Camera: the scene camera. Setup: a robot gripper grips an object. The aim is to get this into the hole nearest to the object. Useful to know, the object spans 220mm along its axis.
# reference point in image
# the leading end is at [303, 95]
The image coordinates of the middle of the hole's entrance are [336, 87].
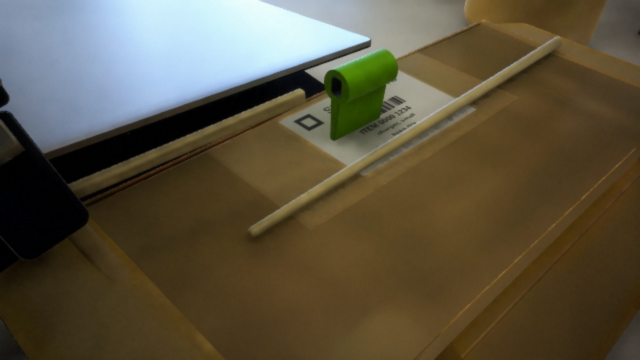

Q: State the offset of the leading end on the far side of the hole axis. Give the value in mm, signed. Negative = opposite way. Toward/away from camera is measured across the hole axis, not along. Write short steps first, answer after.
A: Leading end at [303, 95], hole at [336, 87]
Gap along the axis ≈ 19.1 mm
Pushed straight in, it lands at [340, 79]
Its miss has a component of 7.3 px nearer to the camera
Scale that way ≈ 1.72 px/mm
Offset = 7.3 / 1.72 = 4.2 mm
So: -4.2

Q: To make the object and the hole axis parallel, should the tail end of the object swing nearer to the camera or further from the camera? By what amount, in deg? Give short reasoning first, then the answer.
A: If it were straight, the object would be seen about 54° from end-on
It's seen about 64° from end-on
Its tail end leans 64 - 54 = 10° further from the camera, so its leading end points nearer to the camera
So: Nearer, 10°

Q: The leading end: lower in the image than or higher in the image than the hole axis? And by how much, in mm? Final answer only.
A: Higher, 2.0 mm

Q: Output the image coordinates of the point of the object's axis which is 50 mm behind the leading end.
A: [172, 149]

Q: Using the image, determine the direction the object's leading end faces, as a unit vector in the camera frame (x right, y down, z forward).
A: [0.82, -0.40, 0.41]

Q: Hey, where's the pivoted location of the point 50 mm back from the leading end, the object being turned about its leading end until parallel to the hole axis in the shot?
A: [181, 148]
